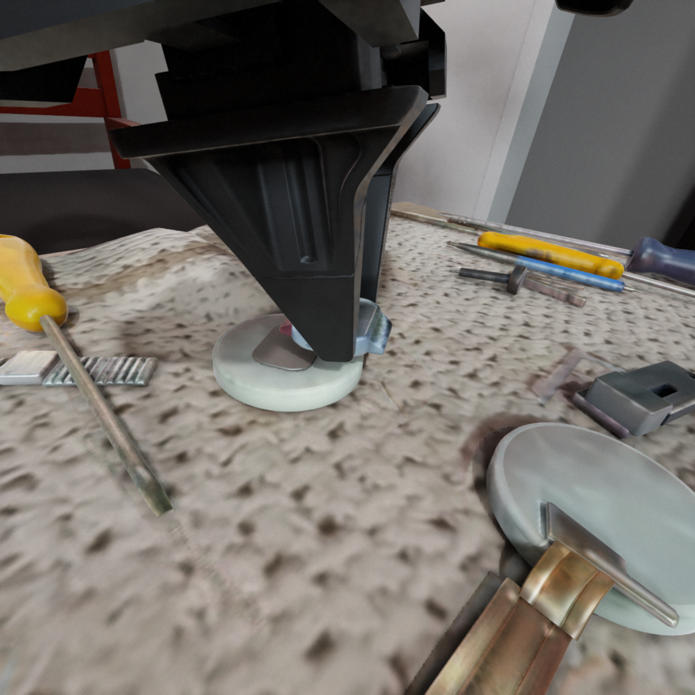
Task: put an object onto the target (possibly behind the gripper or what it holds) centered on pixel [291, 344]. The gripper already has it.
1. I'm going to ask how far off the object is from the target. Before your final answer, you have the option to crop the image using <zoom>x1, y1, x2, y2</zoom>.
<zoom>220, 200, 470, 450</zoom>
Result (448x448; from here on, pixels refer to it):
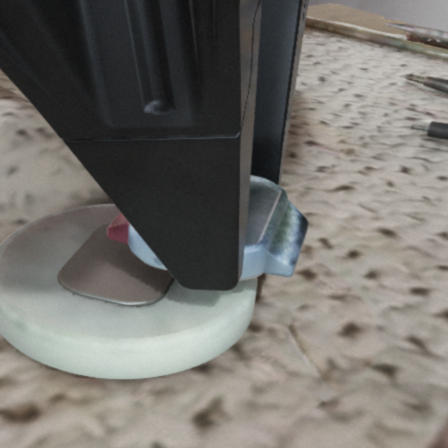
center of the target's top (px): (128, 258)
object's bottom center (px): (210, 235)
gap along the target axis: 7 mm
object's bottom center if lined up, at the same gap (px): (128, 230)
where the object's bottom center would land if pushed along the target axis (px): (207, 263)
